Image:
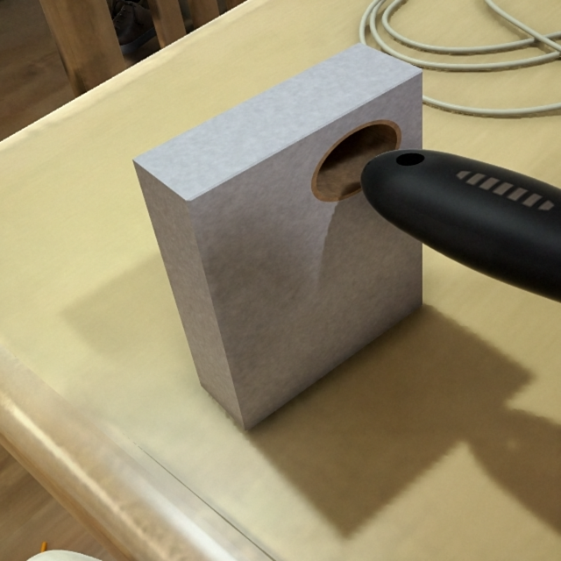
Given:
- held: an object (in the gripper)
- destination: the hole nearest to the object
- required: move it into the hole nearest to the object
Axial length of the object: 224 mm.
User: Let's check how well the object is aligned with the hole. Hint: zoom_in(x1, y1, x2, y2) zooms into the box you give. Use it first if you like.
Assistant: zoom_in(221, 0, 561, 340)
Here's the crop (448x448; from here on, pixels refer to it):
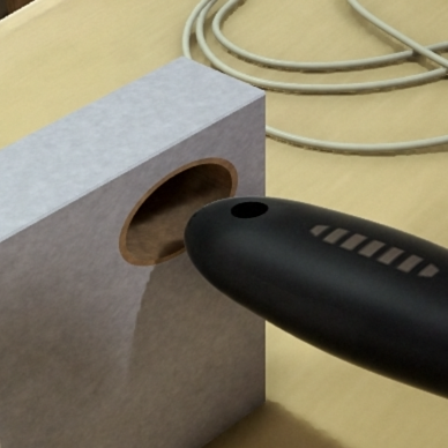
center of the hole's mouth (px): (180, 212)
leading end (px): (194, 219)
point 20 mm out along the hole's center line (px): (251, 252)
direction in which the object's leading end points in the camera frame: [-0.68, -0.40, 0.61]
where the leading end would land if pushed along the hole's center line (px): (182, 212)

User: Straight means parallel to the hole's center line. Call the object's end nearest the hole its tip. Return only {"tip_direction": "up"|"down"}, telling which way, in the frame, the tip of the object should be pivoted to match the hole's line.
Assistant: {"tip_direction": "up"}

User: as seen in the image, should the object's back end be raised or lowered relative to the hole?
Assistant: it should be lowered.

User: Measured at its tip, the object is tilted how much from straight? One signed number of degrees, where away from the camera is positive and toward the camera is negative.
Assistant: -2°
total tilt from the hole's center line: 6°
